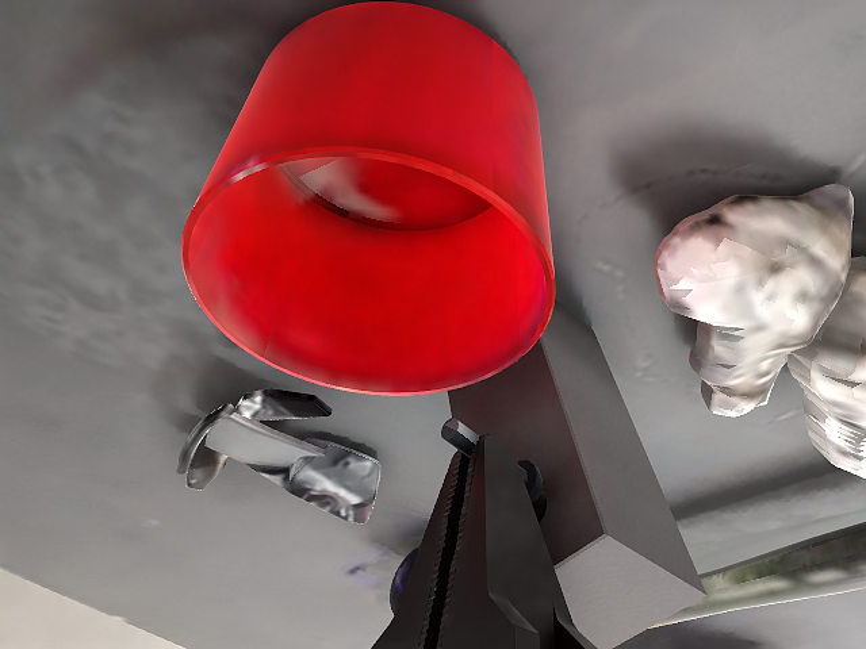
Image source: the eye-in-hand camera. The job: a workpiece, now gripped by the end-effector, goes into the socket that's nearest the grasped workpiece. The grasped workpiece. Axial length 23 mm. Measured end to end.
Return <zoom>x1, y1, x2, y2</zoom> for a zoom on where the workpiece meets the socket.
<zoom>390, 360, 610, 580</zoom>
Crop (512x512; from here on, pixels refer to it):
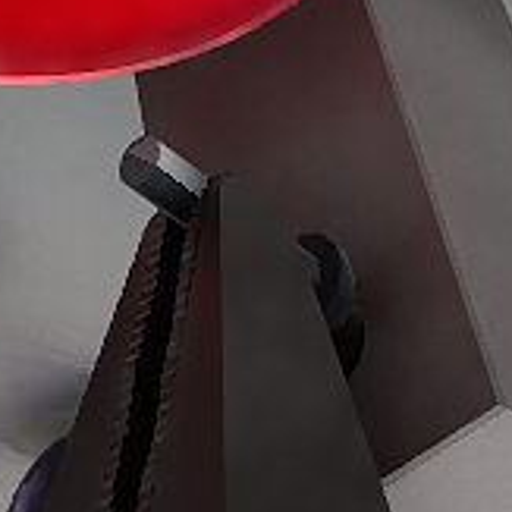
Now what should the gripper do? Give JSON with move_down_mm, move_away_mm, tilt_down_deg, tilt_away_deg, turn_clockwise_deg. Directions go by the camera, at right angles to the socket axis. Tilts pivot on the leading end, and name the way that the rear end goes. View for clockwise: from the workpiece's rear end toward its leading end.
{"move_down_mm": 3.1, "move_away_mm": 0.2, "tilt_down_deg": 4, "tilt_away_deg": 0, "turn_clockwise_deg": 0}
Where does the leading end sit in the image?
[332, 302]
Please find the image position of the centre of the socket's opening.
[323, 345]
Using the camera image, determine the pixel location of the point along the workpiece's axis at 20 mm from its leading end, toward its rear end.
[153, 169]
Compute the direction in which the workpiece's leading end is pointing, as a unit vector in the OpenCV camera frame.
[0.68, 0.56, 0.48]
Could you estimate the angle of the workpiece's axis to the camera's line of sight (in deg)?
47.8°
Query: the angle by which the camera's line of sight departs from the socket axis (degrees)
47.5°
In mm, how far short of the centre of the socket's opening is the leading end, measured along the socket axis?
1.4 mm
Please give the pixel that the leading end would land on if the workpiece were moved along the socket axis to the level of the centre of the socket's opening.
[344, 309]
